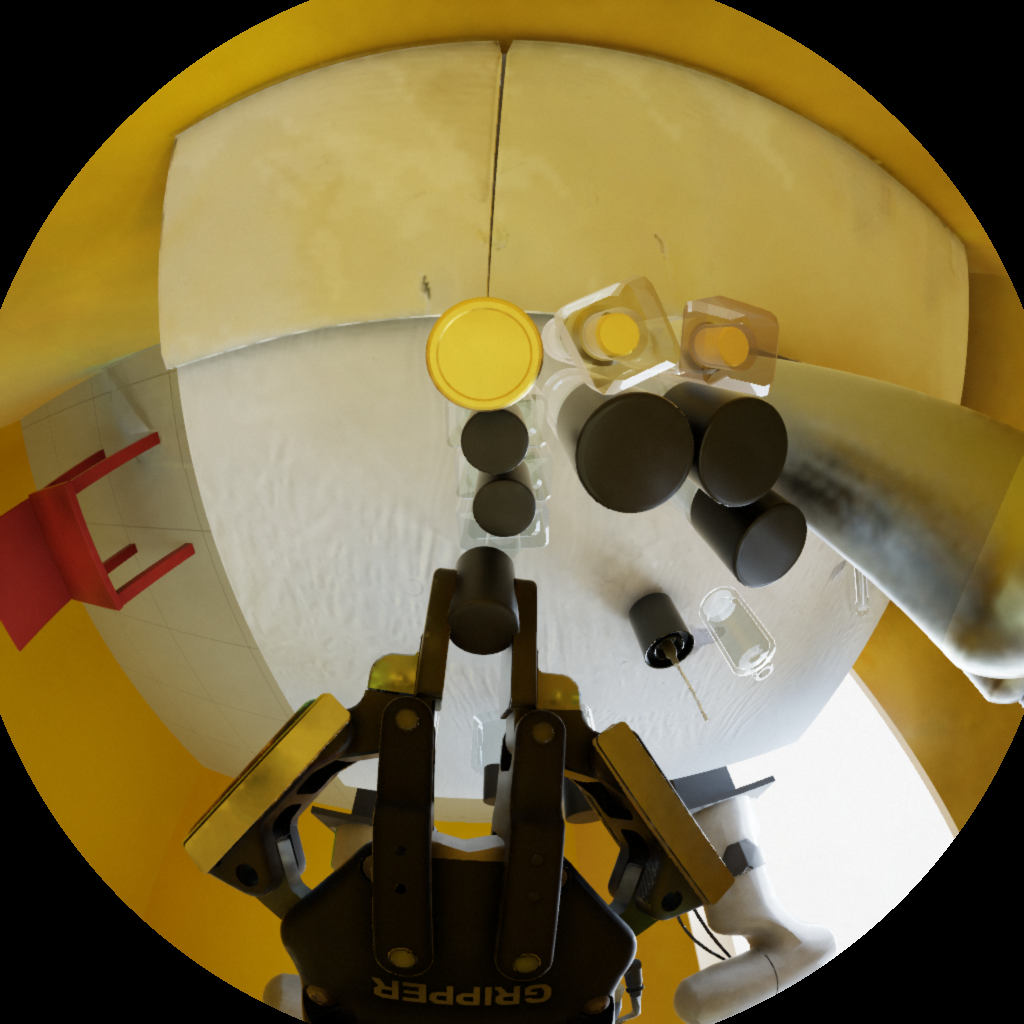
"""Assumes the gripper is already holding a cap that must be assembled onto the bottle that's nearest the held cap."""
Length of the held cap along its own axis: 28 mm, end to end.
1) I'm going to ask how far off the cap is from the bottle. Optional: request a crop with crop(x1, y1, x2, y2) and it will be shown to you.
crop(400, 490, 590, 680)
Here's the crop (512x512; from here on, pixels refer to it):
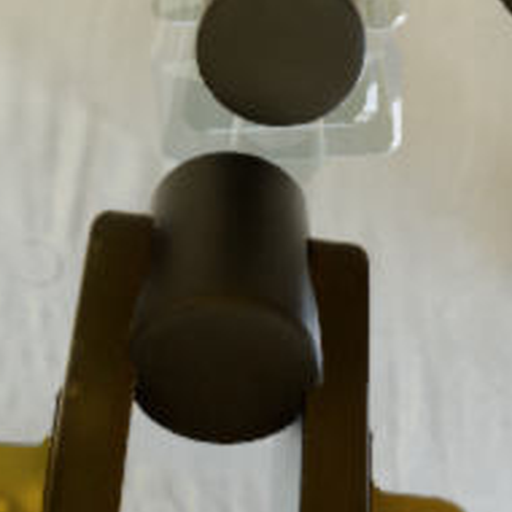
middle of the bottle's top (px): (278, 151)
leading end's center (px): (228, 222)
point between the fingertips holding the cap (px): (223, 266)
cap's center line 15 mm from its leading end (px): (225, 300)
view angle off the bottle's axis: 30°
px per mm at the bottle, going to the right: 7.5
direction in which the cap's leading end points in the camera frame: [-0.04, -0.41, 0.91]
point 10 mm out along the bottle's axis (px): (278, 191)
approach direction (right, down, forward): [-0.03, -0.42, 0.91]
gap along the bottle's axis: 0.018 m
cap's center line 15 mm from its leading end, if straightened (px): (224, 301)
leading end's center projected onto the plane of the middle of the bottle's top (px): (233, 144)
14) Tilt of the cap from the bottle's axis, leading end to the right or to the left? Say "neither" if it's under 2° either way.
neither
